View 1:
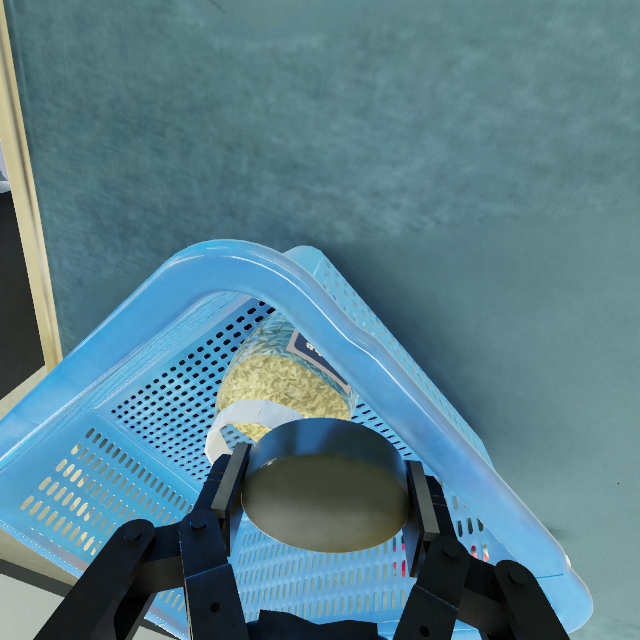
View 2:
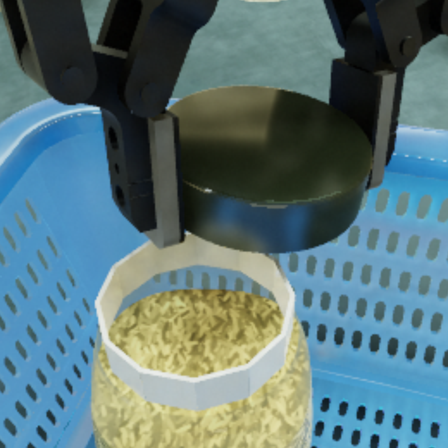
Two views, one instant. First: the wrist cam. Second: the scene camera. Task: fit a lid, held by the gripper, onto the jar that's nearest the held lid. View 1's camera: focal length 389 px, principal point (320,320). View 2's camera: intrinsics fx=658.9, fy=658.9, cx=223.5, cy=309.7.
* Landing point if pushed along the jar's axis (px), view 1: (331,448)
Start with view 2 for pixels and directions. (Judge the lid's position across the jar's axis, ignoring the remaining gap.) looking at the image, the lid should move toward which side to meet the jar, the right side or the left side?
the left side
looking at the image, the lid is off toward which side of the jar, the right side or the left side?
the right side
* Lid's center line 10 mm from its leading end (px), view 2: (260,159)
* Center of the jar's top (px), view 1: (259,462)
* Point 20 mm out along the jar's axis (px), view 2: (189,249)
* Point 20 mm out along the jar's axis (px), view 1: (244,500)
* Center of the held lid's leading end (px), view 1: (326,470)
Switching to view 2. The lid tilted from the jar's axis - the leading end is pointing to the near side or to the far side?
Near side
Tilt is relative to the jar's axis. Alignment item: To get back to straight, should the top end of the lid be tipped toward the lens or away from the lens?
The top end should be tipped 4° toward the lens.
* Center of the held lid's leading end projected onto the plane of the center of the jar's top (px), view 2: (256,214)
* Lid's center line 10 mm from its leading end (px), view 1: (325,492)
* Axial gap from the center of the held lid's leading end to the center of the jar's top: 11.2 mm
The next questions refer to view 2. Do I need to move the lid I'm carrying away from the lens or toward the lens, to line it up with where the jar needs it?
I need to move it toward the lens.
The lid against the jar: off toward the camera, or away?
away
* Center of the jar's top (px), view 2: (194,298)
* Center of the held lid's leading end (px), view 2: (256,187)
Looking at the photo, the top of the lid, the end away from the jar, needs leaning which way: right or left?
left
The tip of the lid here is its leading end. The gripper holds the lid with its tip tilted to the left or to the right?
The tip is tilted to the left.
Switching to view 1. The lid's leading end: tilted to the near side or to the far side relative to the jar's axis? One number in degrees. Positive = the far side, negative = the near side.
2
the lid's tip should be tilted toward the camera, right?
yes
